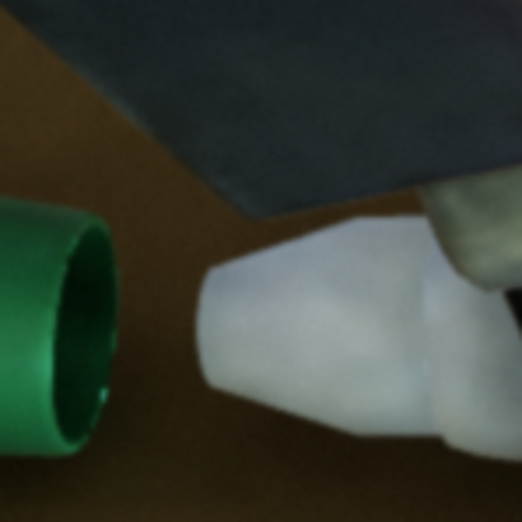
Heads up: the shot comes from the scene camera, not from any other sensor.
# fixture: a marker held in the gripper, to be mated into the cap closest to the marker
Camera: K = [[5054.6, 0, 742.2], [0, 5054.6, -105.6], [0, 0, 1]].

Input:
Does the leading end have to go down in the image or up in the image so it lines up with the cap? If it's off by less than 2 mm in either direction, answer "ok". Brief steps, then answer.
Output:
Leading end at (215, 327), cap at (84, 334)
Gap along the axis ≈ 8.2 mm
Pushed straight in, it lands at (96, 315)
Its miss has a component of 20.5 px up in the image
Scale that way ≈ 15.08 px/mm
Offset = 20.5 / 15.08 = 1.4 mm
Answer: ok
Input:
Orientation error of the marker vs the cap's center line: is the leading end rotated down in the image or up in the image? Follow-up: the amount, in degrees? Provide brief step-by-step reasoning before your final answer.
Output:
Leading end at (215, 327)
10 mm back along its center line: (360, 326)
If it were straight, that would be at (361, 342)
The difference has a component of 15.8 px up in the image
At about 15.16 px/mm, that's 15.8 / 15.16 = 1.0 mm
Its rear end leans asin(1.0 / 10) = 6° that way, so its leading end points down in the image
Answer: 6° down
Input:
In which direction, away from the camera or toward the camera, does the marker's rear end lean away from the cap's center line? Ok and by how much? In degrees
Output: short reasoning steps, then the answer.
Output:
If it were straight, the marker would be seen about 76° from end-on
It's seen about 72° from end-on
Its rear end leans 76 - 72 = 4° toward the camera, so its leading end points away from the camera
Answer: 4° toward
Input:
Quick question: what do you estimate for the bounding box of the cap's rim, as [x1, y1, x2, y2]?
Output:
[51, 224, 115, 444]
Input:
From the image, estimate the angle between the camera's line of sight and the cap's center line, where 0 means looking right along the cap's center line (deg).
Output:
74
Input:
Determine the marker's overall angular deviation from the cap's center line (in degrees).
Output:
7
